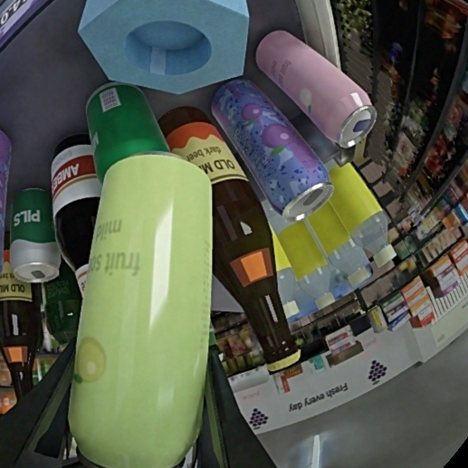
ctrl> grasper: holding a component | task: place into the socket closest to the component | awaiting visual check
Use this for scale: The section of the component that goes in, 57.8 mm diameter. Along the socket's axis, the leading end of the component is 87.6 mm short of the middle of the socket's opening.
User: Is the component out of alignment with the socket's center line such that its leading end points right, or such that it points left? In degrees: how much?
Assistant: 0.9° right
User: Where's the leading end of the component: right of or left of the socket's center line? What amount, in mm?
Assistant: 1.0 mm left
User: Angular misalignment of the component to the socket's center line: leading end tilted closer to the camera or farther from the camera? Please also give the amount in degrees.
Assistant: 19.3° farther
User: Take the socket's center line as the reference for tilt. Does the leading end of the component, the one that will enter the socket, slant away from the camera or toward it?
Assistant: away
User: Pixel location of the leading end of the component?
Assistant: [158, 175]
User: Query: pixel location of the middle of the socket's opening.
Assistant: [167, 51]
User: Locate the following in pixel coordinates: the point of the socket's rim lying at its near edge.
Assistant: [168, 20]
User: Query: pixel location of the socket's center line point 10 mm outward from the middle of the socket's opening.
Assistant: [166, 62]
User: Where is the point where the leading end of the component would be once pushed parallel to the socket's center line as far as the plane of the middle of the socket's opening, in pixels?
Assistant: [165, 50]
